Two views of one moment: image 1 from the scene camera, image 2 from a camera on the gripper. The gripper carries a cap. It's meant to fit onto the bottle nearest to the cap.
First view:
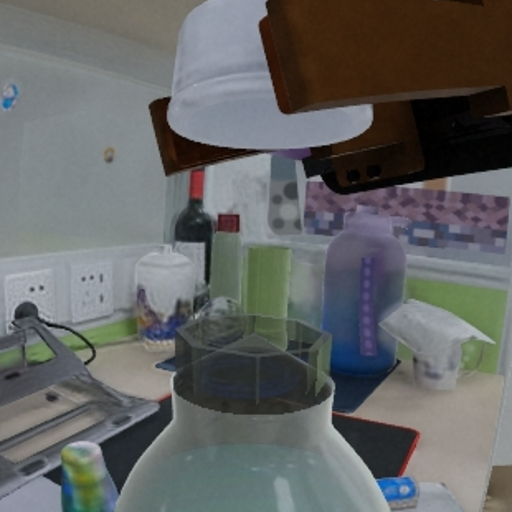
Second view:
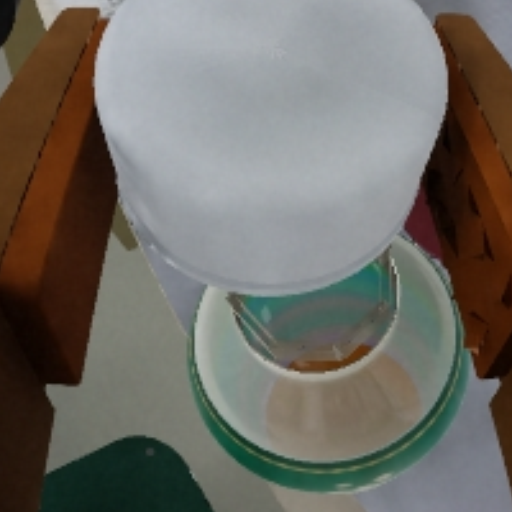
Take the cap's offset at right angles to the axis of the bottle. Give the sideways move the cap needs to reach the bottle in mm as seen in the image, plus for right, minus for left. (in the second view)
+2 mm

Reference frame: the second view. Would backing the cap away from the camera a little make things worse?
Yes

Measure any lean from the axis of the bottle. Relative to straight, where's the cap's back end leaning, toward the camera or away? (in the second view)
It's leaning toward the camera.

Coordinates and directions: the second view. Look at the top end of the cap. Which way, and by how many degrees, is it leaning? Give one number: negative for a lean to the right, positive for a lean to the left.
-8°

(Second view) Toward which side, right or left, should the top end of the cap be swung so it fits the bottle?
left
